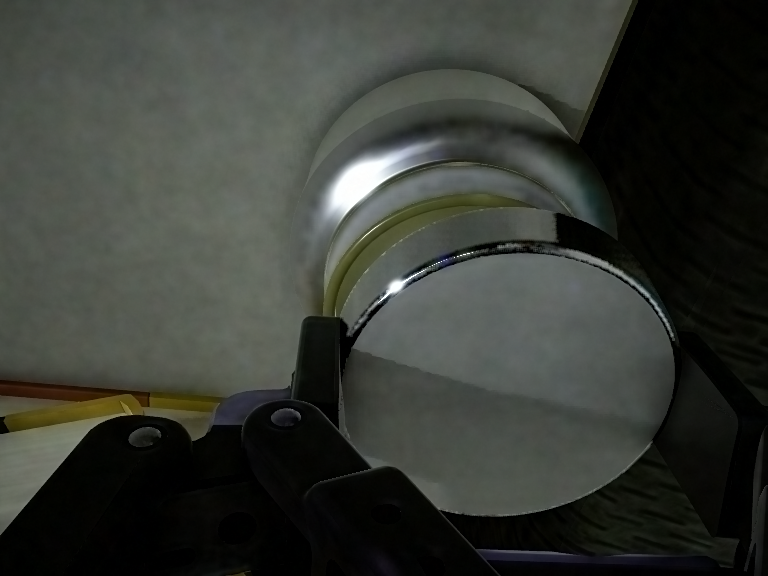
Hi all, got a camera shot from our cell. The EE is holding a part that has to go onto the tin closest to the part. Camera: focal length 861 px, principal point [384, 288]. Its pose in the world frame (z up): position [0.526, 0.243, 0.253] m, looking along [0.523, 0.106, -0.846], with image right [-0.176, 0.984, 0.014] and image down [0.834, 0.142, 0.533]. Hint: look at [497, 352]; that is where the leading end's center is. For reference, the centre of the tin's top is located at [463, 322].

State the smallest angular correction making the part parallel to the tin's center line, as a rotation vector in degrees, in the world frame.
[0, 0, 0]
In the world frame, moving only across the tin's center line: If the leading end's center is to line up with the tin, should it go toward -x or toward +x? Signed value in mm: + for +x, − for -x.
6.2
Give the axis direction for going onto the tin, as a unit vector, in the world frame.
[0.00, 0.00, -1.00]
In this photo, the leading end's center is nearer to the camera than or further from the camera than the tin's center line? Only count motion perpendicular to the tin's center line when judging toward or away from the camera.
nearer
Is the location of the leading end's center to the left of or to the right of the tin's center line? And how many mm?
right, 5.7 mm
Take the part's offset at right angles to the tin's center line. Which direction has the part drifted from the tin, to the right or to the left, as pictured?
It has drifted to the right.
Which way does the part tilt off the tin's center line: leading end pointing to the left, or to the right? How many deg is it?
0°
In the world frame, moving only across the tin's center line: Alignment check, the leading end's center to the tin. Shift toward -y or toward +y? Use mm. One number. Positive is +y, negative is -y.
-3.7
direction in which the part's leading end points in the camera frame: [-0.02, -0.53, 0.85]
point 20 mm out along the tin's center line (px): [472, 380]
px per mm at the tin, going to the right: 4.6
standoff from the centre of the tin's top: 18.1 mm
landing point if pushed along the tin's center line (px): [486, 301]
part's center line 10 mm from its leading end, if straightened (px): [504, 384]
